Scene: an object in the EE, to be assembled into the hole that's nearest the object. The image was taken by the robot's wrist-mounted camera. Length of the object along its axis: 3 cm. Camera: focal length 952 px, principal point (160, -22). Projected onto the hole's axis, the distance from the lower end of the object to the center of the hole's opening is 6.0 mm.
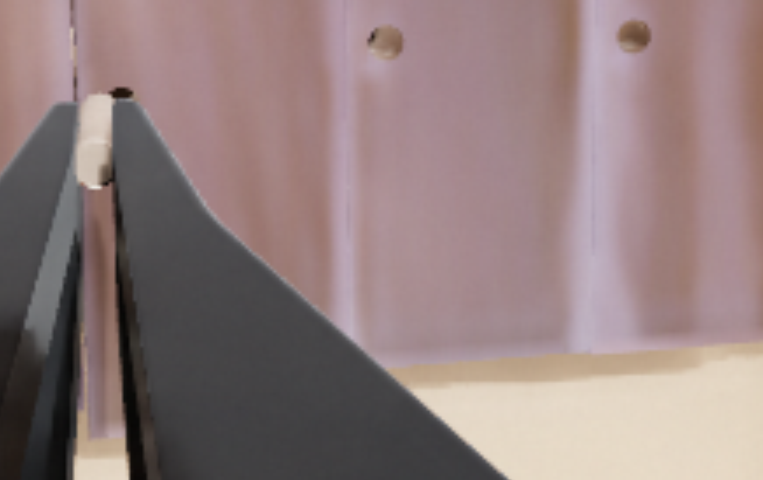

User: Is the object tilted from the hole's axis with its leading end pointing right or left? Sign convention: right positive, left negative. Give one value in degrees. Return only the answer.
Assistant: 3
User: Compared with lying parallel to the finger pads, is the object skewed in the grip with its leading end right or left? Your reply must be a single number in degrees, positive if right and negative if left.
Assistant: 0
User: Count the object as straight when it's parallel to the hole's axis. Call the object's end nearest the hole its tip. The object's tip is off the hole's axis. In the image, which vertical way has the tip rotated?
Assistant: Down
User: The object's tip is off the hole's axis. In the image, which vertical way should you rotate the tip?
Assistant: Up
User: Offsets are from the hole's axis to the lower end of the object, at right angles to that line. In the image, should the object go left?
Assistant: No
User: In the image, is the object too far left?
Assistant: Yes
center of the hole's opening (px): (121, 106)
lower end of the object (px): (99, 112)
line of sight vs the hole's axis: 13 deg
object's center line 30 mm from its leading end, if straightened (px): (111, 176)
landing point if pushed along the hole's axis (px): (98, 103)
